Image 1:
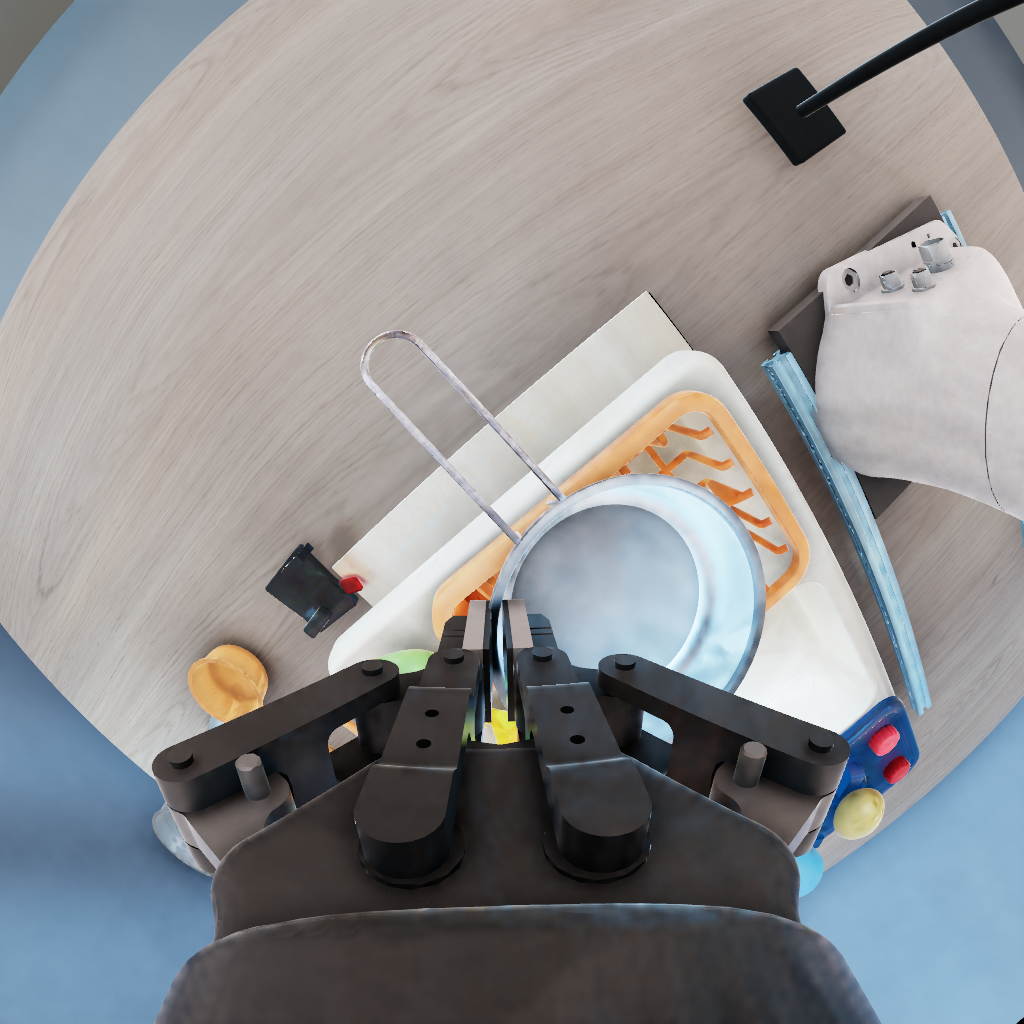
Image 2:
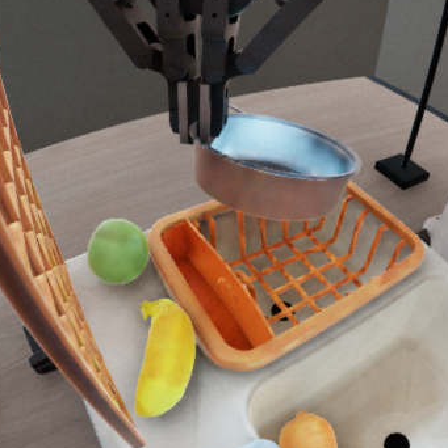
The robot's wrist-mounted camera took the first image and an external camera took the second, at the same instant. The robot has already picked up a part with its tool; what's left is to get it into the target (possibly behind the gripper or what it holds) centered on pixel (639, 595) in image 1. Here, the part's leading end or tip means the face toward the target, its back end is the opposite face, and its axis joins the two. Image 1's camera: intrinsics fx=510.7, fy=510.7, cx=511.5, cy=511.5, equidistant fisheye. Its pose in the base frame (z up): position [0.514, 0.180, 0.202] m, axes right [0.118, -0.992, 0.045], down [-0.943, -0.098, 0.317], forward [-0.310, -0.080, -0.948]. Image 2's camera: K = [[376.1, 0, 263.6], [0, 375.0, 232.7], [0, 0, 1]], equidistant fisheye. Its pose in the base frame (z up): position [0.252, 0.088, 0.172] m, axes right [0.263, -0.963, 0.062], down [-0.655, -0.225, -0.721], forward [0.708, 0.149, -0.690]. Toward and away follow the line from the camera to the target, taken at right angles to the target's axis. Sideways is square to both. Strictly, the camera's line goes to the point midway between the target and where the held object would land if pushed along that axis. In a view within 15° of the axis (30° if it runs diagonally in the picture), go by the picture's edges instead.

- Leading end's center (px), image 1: (610, 605)
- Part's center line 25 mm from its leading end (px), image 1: (635, 625)
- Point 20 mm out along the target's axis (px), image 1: (652, 618)
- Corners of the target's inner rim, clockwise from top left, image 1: (438, 619), (701, 398), (808, 567), (582, 742)
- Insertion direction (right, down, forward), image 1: [-0.04, -0.32, 0.95]
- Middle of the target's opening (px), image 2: (293, 239)
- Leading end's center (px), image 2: (266, 185)
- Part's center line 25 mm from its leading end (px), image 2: (275, 146)
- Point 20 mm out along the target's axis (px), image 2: (297, 215)
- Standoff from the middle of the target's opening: 29 mm
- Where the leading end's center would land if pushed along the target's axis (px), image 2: (263, 221)
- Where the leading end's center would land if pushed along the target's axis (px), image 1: (595, 571)
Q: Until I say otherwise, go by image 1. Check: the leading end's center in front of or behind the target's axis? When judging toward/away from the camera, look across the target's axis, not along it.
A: In front
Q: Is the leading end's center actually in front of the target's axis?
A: Yes
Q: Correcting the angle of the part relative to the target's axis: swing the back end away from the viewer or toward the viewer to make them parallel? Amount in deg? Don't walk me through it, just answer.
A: Away, 8.0°
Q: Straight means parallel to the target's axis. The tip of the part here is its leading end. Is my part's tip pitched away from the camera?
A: Yes.
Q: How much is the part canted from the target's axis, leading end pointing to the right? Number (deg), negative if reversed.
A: -11.8
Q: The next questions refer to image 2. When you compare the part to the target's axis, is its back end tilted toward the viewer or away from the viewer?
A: Away
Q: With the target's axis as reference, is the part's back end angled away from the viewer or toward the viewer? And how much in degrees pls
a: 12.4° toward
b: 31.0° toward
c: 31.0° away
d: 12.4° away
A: d
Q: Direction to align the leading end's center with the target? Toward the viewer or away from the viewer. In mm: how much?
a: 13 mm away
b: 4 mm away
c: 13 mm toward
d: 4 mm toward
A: c
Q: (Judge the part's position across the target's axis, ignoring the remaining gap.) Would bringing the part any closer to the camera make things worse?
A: No
